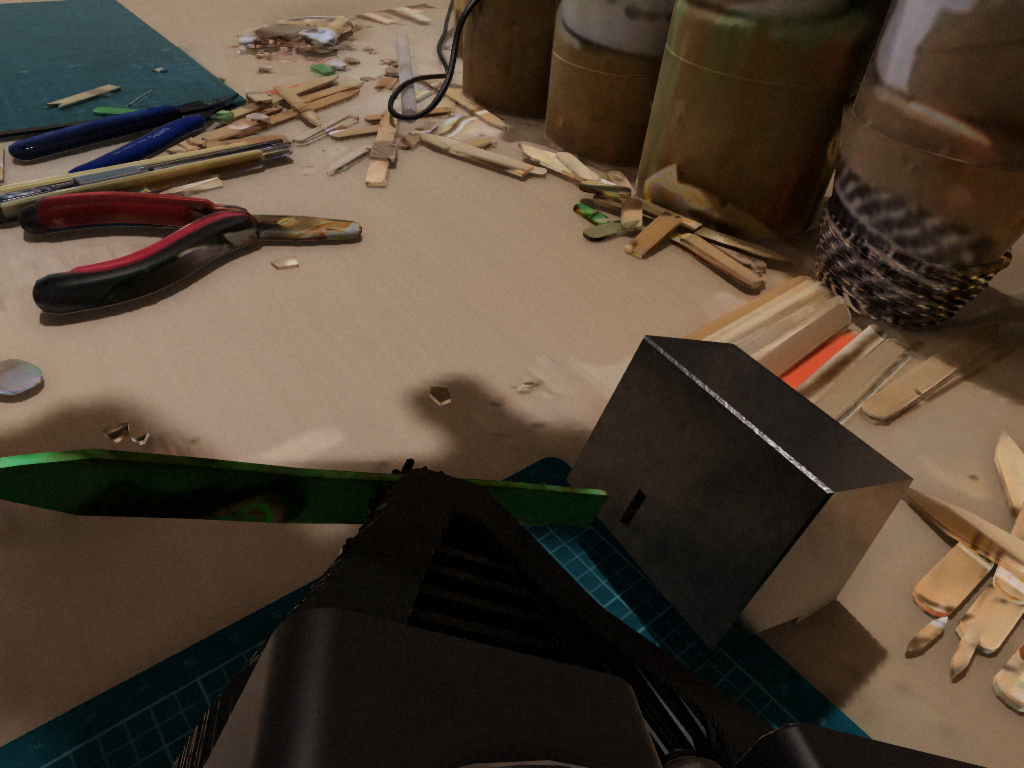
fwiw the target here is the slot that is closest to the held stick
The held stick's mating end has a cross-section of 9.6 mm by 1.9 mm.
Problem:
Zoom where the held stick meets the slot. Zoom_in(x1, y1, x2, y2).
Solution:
zoom_in(450, 360, 760, 670)
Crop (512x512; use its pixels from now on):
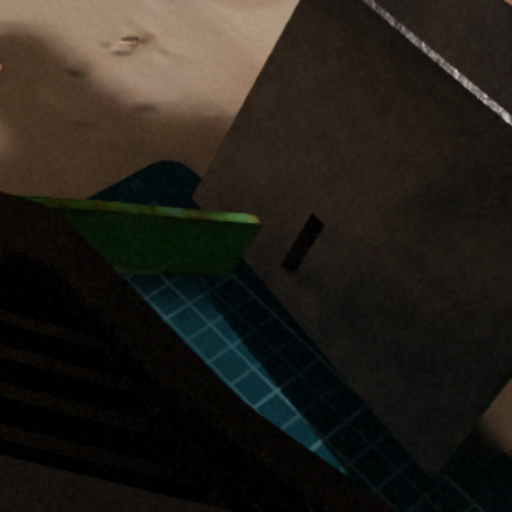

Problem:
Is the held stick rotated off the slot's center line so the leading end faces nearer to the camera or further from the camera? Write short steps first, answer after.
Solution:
If it were straight, the held stick would be seen about 44° from end-on
It's seen about 41° from end-on
Its rear end leans 44 - 41 = 3° nearer to the camera, so its leading end points further from the camera
Answer: Further

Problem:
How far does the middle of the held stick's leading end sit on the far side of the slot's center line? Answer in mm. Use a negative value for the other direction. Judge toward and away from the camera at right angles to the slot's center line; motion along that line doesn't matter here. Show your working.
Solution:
Leading end at (244, 246), slot at (301, 245)
Gap along the axis ≈ 16.5 mm
Pushed straight in, it lands at (324, 235)
Its miss has a component of 24.2 px nearer to the camera
Scale that way ≈ 5.37 px/mm
Offset = 24.2 / 5.37 = 4.5 mm
Answer: -4.5

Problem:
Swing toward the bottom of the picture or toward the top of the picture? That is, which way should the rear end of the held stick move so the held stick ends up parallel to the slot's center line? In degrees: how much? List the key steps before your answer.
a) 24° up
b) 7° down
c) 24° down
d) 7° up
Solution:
Leading end at (244, 246)
20 mm back along its center line: (135, 240)
If it were straight, that would be at (130, 262)
The difference has a component of 20.6 px toward the top of the picture
At about 8.39 px/mm, that's 20.6 / 8.39 = 2.5 mm
Its rear end leans asin(2.5 / 20) = 7° that way, so its leading end points toward the bottom of the picture
Answer: b

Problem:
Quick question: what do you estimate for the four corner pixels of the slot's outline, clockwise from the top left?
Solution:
(312, 212), (324, 225), (291, 278), (279, 265)

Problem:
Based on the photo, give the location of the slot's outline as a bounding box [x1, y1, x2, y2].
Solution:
[279, 212, 324, 278]

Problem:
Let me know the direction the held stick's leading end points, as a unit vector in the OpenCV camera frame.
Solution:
[0.74, 0.15, 0.65]

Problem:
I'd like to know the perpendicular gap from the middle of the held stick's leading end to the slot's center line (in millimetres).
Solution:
4.6 mm

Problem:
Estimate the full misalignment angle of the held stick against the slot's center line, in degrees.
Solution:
8°
